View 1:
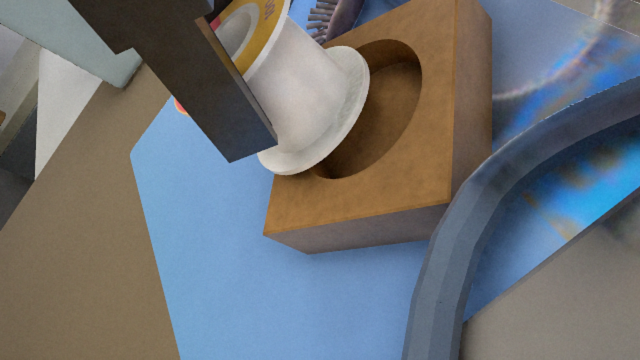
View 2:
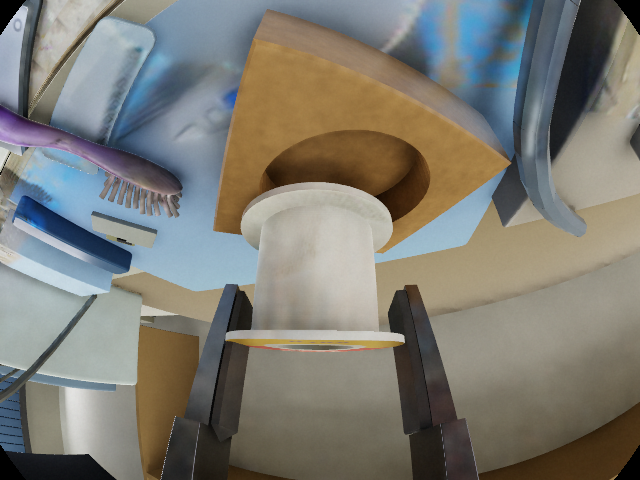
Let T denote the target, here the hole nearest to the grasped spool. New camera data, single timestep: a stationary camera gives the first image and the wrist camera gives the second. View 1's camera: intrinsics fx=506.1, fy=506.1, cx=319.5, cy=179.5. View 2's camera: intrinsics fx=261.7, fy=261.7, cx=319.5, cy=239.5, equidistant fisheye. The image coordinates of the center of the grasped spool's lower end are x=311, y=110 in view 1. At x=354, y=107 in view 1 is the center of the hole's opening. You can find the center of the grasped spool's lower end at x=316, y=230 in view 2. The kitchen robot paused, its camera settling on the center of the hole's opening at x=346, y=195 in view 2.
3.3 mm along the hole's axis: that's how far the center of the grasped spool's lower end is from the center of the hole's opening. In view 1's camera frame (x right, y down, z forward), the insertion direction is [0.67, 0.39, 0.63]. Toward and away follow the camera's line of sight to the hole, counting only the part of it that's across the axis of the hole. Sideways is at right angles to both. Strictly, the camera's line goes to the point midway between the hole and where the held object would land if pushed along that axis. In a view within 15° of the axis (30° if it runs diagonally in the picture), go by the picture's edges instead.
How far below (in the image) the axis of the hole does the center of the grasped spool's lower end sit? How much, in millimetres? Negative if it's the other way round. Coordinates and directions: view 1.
9.4
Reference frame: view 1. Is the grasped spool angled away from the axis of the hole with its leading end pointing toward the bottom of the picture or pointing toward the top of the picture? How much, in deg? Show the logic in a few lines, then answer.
Leading end at x=311, y=110
30 mm back along its center line: x=245, y=58
If it were straight, that would be at x=244, y=63
The difference has a component of 5.2 px toward the top of the picture
At about 3.28 px/mm, that's 5.2 / 3.28 = 1.6 mm
Its rear end leans asin(1.6 / 30) = 3° that way, so its leading end points toward the bottom of the picture
Answer: down, 3°
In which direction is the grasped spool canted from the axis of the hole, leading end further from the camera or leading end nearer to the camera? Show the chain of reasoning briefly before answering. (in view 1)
If it were straight, the grasped spool would be seen about 56° from end-on
It's seen about 59° from end-on
Its rear end leans 59 - 56 = 3° further from the camera, so its leading end points nearer to the camera
Answer: nearer
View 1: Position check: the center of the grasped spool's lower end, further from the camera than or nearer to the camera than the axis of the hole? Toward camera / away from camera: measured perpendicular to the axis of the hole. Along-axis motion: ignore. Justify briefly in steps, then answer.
View 1: leading end at x=311, y=110, hole at x=354, y=107
View 2: leading end at x=316, y=230, hole at x=346, y=195
Let g be the gap along the axis, d the offset away from view 1's camera, and s the offset downward in view 1
s ≈ 9.4 mm
In view 1 it looks 11.1 mm out along the axis: 0.79 g + 0.61 d - 0.02 s = 11.1
In view 2 it looks -11.2 mm across the axis (right is positive): -0.96 d + 0.27 s = -11.2
Solving: g = 3.2 mm, d = 14.3 mm
Answer: further
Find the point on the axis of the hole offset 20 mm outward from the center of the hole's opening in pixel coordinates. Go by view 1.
x=312, y=74
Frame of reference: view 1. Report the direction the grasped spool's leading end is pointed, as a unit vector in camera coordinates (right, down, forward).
[0.66, 0.45, 0.60]
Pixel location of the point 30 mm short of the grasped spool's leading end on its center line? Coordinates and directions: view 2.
x=315, y=320
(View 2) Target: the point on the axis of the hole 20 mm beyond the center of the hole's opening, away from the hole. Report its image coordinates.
x=354, y=259
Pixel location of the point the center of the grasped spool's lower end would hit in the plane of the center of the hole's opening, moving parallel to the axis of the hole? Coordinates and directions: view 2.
x=316, y=221
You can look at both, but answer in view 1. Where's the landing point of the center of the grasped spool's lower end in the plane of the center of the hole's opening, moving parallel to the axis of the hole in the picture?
x=317, y=115
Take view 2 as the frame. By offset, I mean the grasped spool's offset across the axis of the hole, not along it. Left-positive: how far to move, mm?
-10.1 mm
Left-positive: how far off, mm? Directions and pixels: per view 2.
10.1 mm
